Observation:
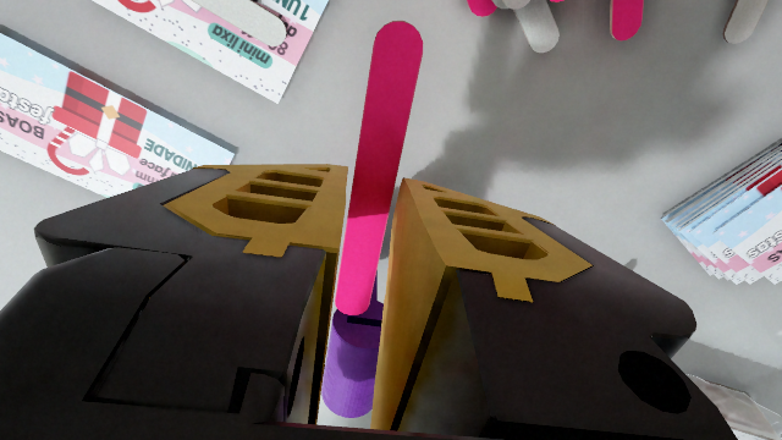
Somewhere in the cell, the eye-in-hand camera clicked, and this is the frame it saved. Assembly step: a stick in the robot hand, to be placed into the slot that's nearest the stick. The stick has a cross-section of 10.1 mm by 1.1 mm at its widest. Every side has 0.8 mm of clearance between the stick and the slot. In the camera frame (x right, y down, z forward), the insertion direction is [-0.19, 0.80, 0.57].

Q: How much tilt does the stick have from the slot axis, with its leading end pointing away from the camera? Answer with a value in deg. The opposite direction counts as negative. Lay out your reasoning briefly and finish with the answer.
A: If it were straight, the stick would be seen about 42° from end-on
It's seen about 44° from end-on
Its back end leans 44 - 42 = 2° farther from the camera, so its leading end points closer to the camera
So: -2

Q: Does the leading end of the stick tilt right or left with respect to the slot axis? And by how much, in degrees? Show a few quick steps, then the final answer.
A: Leading end at (350, 313)
50 mm back along its center line: (377, 163)
If it were straight, that would be at (378, 167)
The difference has a component of 1.8 px left
At about 4.3 px/mm, that's 1.8 / 4.3 = 0.4 mm
Its back end leans asin(0.4 / 50) = 0° that way
So: 0°

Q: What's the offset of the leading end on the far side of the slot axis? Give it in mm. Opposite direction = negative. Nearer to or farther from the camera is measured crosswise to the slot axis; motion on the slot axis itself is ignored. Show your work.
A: Leading end at (350, 313), slot at (365, 321)
Gap along the axis ≈ 6.9 mm
Pushed straight in, it lands at (347, 329)
Its miss has a component of 11.1 px closer to the camera
Scale that way ≈ 2.5 px/mm
Offset = 11.1 / 2.5 = 4.4 mm
So: -4.4
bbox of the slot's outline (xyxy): [346, 315, 384, 327]
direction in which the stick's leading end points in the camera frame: [-0.18, 0.82, 0.54]
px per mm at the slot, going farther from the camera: 2.4
